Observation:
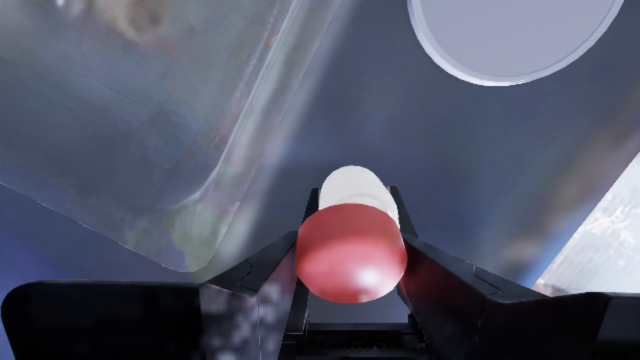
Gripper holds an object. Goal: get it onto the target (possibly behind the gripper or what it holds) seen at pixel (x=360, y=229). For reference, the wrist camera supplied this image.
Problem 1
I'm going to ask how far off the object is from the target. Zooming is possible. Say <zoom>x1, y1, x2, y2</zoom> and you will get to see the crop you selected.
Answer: <zoom>260, 140, 440, 320</zoom>
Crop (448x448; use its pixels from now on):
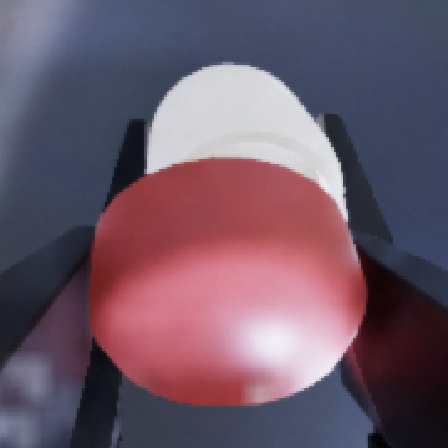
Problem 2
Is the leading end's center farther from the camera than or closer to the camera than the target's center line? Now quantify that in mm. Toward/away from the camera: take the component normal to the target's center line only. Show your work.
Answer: Leading end at (219, 252), target at (250, 223)
Gap along the axis ≈ 9.7 mm
Pushed straight on, it lands at (216, 229)
Its miss has a component of 0.2 px farther from the camera
Scale that way ≈ 5.29 px/mm
Offset = 0.2 / 5.29 = 0.0 mm
=> 0.0 mm
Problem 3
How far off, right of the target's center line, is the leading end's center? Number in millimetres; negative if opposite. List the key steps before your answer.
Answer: Leading end at (219, 252), target at (250, 223)
Gap along the axis ≈ 9.7 mm
Pushed straight on, it lands at (216, 229)
Its miss has a component of 35.2 px left
Scale that way ≈ 5.61 px/mm
Offset = 35.2 / 5.61 = 6.3 mm
=> -6.3
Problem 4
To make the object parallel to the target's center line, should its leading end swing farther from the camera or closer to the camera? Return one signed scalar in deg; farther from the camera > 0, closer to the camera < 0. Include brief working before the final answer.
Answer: If it were straight, the object would be seen about 24° from end-on
It's seen about 50° from end-on
Its rear end leans 50 - 24 = 26° farther from the camera, so its leading end points closer to the camera
=> +26
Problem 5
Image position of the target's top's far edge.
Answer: (267, 310)
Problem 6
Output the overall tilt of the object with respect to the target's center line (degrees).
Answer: 26 deg
